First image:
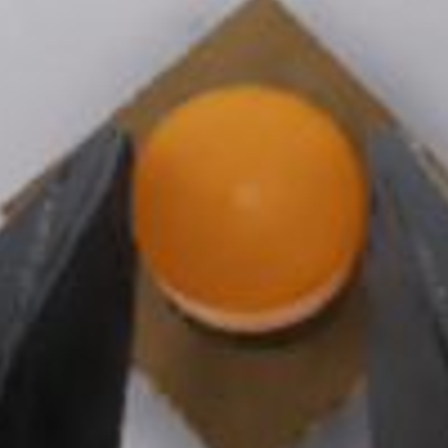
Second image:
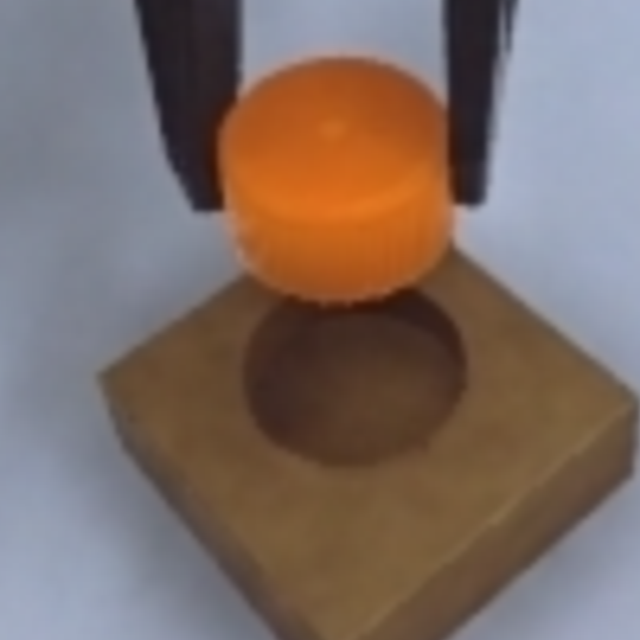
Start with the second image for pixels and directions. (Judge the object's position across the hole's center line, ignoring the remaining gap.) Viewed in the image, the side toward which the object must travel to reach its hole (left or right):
Left

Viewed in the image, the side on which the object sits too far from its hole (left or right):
Right

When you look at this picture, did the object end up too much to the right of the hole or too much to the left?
right

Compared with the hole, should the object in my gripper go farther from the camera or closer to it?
It should go closer to the camera.

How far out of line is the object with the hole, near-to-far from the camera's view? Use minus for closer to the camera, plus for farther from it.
+2.0 mm
